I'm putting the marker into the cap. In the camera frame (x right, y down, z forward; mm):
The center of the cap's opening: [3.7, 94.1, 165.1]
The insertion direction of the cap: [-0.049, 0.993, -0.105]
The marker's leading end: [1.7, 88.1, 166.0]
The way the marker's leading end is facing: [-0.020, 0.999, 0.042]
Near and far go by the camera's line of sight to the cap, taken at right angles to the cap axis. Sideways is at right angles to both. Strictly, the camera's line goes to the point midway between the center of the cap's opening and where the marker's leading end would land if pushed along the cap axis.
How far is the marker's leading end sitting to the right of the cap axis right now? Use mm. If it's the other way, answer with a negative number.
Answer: -2
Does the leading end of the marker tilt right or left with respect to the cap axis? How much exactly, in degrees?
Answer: 1° right
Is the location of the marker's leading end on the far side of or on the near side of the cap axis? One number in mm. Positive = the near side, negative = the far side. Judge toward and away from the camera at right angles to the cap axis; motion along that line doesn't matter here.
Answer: 0
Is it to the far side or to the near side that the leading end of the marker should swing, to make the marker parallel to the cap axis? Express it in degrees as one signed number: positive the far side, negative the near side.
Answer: -9
